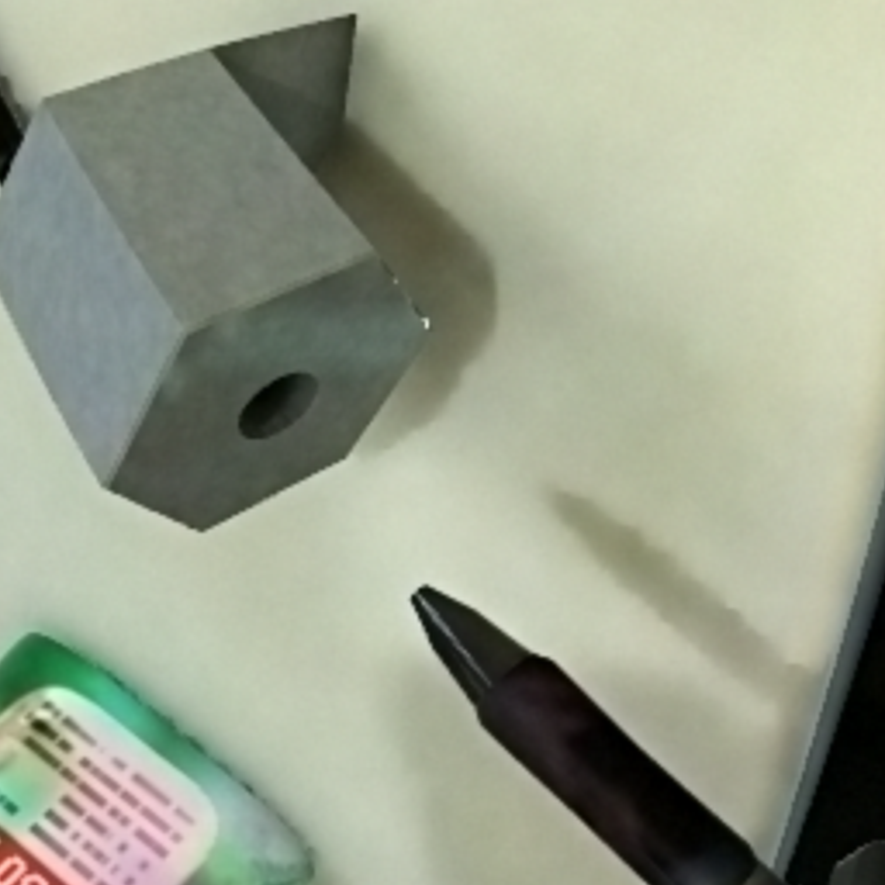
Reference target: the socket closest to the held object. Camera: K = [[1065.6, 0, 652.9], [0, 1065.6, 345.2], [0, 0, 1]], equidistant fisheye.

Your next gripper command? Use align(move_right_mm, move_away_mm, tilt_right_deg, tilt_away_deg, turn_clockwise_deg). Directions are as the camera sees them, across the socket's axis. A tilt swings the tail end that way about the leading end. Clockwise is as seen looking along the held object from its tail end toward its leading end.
align(0.1, -0.1, -5, -4, 0)
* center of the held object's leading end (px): (418, 591)
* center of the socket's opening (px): (278, 406)
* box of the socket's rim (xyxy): [238, 371, 317, 439]
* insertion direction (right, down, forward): [-0.66, -0.68, 0.32]
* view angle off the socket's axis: 60 deg
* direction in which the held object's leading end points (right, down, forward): [-0.72, -0.66, 0.23]
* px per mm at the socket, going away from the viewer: 3.9
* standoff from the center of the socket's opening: 30 mm
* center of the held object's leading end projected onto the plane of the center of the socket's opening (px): (278, 407)
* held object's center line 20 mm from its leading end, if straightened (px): (528, 726)
